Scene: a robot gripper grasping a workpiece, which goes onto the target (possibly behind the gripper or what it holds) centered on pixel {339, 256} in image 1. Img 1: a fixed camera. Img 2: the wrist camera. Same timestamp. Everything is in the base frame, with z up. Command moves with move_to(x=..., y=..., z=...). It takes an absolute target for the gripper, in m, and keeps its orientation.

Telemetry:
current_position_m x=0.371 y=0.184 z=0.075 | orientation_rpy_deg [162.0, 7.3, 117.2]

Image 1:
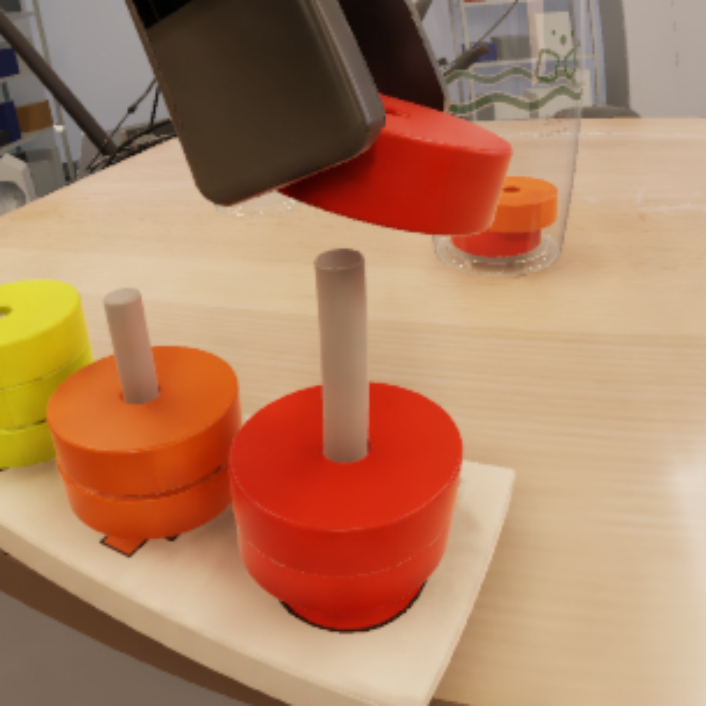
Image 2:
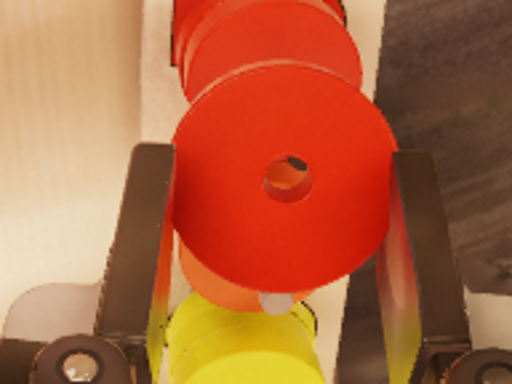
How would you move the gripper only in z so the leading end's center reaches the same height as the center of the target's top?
move_to(x=0.371, y=0.184, z=0.067)
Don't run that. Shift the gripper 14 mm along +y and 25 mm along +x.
move_to(x=0.396, y=0.198, z=0.075)
